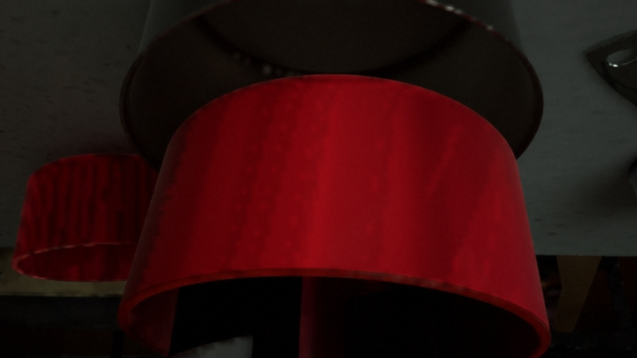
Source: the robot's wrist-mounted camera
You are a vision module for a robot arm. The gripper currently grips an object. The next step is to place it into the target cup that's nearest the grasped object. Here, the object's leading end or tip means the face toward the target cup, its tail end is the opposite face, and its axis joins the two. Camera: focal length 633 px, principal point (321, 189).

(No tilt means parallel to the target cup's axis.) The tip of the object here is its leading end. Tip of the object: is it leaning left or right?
Right.

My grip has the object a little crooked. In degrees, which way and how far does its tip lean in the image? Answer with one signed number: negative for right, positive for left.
-3°

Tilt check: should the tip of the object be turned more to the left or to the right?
left

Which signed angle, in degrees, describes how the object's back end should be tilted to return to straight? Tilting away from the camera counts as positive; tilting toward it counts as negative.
+2°

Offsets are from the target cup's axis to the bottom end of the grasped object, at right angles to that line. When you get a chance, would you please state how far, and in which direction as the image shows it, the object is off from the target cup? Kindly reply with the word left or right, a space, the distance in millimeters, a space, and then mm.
right 1.0 mm

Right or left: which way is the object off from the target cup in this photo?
It's off to the right.

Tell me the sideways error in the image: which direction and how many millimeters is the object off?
Right, 1.0 mm
